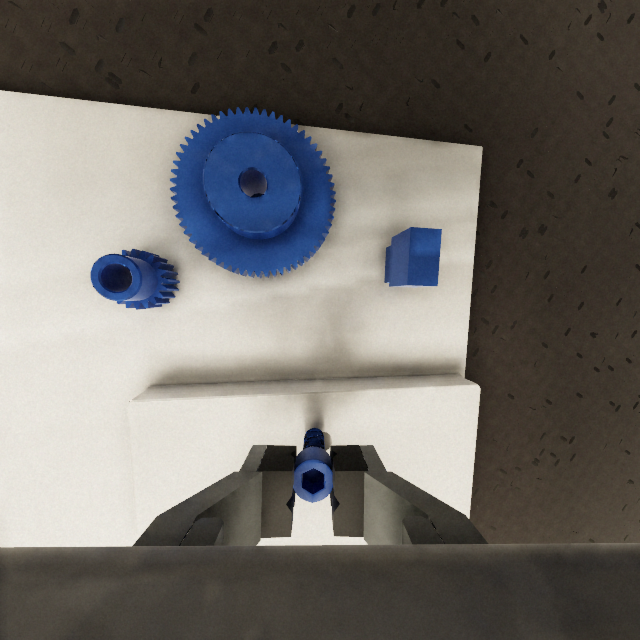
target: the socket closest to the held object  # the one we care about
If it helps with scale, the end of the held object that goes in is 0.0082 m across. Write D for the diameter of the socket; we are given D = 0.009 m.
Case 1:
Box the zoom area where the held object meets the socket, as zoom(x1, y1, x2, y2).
zoom(250, 380, 370, 500)
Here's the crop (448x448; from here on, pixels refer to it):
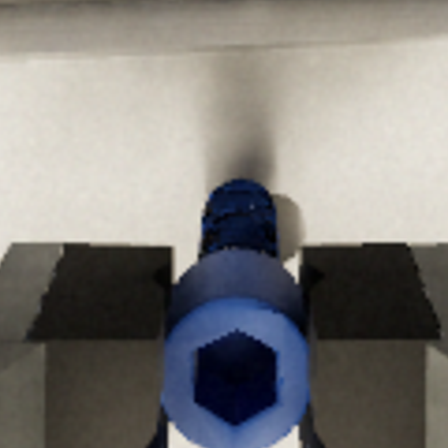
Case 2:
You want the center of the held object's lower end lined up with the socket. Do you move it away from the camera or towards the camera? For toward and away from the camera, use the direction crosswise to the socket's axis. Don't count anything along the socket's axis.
away
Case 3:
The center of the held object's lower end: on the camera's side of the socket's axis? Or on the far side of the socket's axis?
camera's side
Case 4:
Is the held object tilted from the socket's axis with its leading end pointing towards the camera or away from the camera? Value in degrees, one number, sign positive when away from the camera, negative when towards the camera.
9
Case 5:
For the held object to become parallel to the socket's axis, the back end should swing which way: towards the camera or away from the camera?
away
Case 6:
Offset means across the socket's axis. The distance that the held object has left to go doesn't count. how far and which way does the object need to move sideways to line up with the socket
2.7 mm right
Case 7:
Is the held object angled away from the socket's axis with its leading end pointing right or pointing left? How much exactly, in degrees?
right, 6 deg
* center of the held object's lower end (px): [239, 213]
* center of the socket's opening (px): [268, 231]
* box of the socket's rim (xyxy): [230, 194, 305, 268]
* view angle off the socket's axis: 34 deg
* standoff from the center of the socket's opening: 2.1 mm
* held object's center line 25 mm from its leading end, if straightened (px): [274, 388]
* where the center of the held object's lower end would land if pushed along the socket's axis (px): [237, 202]
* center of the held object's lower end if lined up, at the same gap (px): [271, 242]
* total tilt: 11 deg
